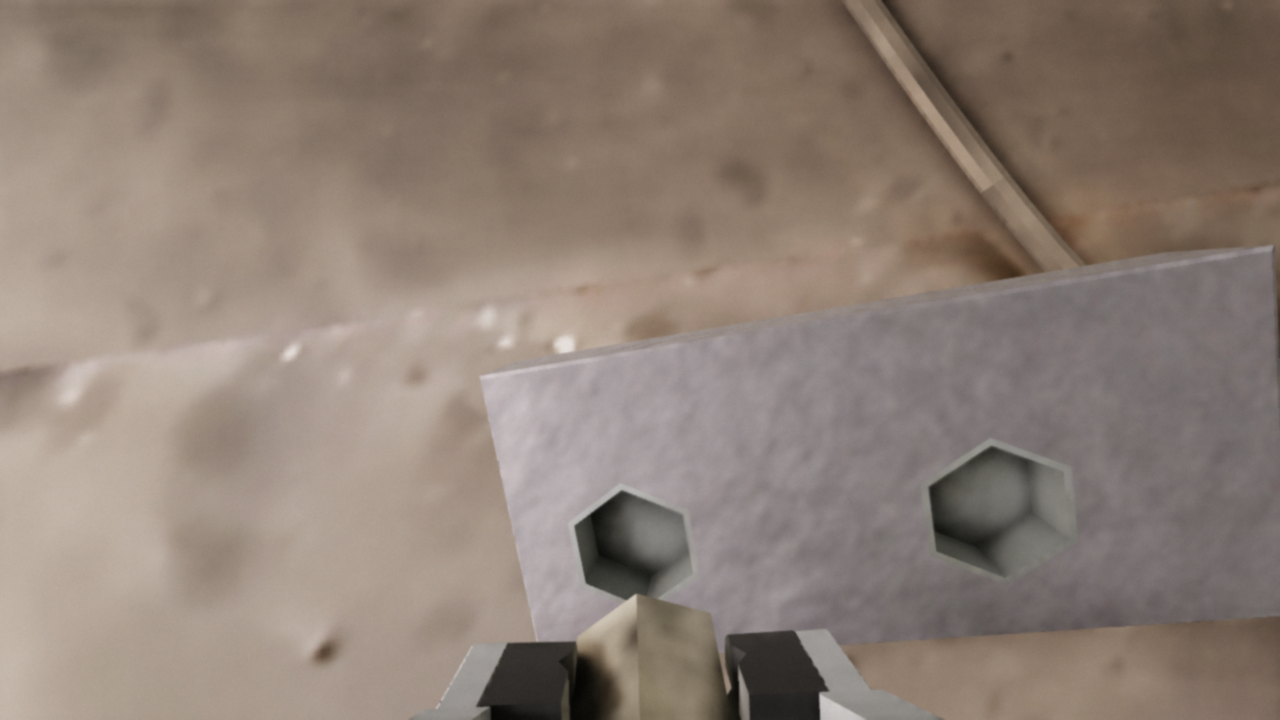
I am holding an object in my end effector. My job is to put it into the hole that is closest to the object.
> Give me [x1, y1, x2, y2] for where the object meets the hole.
[560, 310, 970, 720]
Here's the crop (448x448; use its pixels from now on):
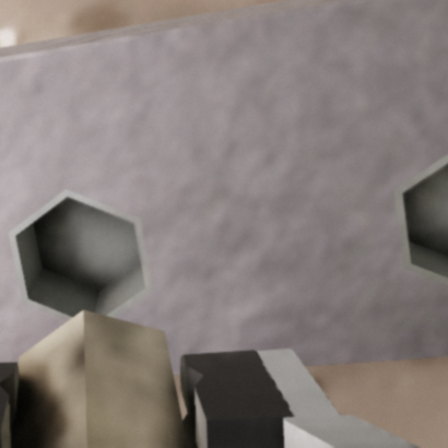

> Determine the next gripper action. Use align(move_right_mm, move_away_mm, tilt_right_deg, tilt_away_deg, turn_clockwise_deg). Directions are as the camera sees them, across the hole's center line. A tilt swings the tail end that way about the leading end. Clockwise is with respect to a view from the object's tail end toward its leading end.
align(-8.0, 3.9, -12, -8, 0)
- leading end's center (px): (99, 376)
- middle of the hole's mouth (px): (79, 261)
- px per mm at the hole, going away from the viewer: 4.5
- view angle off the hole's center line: 29°
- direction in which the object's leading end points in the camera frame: [-0.03, -0.31, 0.95]
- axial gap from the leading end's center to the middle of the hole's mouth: 36 mm
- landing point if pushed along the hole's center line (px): (122, 255)
